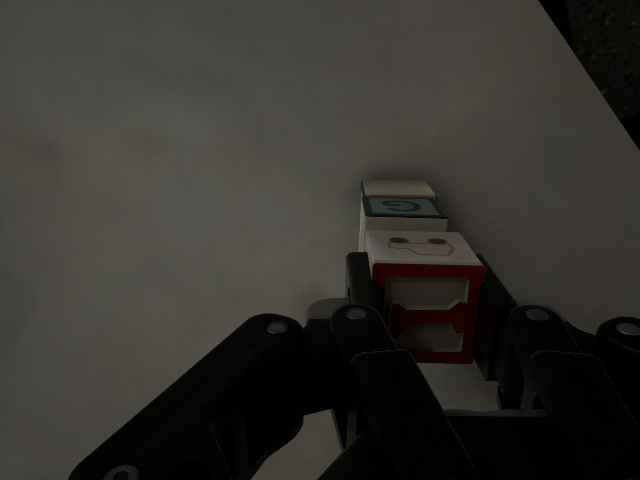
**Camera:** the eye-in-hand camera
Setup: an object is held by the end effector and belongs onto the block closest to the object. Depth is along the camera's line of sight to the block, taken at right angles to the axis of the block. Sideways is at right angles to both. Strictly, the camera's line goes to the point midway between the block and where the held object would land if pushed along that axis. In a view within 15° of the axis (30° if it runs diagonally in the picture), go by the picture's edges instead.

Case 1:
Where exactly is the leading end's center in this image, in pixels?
(409, 274)
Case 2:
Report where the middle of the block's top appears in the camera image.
(404, 255)
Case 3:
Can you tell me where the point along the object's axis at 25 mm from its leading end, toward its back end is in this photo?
(421, 307)
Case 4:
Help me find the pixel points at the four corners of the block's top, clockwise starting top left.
(364, 214), (449, 217), (441, 295), (360, 292)
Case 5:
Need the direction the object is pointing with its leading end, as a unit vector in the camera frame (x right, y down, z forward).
[0.02, -0.32, 0.95]
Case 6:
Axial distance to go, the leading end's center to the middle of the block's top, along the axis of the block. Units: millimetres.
22.1 mm
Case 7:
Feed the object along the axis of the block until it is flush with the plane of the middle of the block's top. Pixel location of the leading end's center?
(401, 252)
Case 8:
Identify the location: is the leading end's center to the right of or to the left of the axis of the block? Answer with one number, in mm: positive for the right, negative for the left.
-0.4
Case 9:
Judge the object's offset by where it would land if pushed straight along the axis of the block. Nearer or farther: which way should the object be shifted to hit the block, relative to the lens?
Farther
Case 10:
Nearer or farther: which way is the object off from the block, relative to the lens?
Nearer
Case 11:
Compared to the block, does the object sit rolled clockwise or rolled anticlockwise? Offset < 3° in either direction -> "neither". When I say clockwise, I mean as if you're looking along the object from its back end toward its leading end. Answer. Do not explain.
neither
